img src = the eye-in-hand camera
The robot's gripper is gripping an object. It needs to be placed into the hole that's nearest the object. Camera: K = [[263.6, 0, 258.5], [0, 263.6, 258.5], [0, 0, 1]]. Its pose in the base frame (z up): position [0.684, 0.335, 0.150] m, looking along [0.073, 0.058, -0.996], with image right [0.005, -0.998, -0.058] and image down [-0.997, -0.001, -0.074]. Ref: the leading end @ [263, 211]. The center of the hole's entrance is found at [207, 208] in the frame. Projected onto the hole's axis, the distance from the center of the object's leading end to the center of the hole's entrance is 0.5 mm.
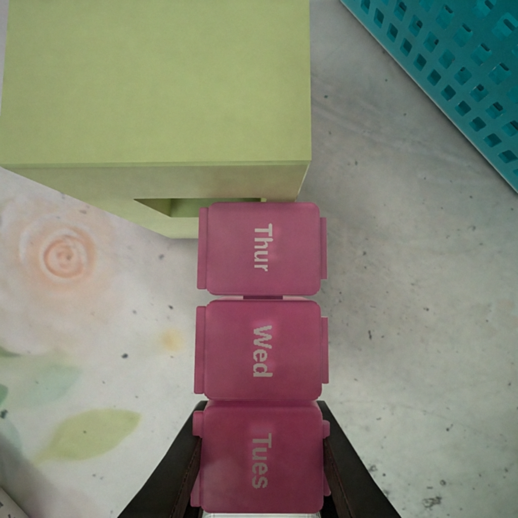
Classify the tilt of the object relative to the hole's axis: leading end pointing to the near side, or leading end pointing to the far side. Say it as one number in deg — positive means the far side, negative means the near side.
1

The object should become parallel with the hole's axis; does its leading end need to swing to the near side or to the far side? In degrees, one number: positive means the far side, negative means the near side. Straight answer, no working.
-1

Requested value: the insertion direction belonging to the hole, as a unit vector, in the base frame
[1.00, 0.00, 0.00]

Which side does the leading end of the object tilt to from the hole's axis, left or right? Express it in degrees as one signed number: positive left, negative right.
0

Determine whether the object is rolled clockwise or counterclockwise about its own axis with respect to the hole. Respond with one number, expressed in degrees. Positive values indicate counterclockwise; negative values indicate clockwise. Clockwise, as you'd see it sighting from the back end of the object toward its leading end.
-1

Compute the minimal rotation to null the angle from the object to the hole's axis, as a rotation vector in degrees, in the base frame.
[0, -1, 0]

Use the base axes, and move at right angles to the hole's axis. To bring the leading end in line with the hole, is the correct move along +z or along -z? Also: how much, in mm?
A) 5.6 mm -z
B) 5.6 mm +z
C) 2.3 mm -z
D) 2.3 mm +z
D

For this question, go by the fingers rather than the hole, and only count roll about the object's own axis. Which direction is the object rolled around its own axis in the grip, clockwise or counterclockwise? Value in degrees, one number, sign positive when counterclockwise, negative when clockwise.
0

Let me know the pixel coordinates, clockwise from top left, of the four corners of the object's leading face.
[208, 200], [319, 201], [305, 219], [220, 219]

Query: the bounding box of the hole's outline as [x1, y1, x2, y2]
[133, 197, 265, 217]

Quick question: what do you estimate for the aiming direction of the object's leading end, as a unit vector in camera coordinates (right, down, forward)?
[0.00, -1.00, 0.09]

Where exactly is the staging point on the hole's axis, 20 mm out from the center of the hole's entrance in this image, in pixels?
[206, 269]

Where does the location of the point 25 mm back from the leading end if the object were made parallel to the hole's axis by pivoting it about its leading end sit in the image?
[263, 286]

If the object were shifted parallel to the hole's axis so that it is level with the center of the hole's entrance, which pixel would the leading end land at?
[263, 209]

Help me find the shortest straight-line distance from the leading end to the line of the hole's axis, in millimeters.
18.5 mm
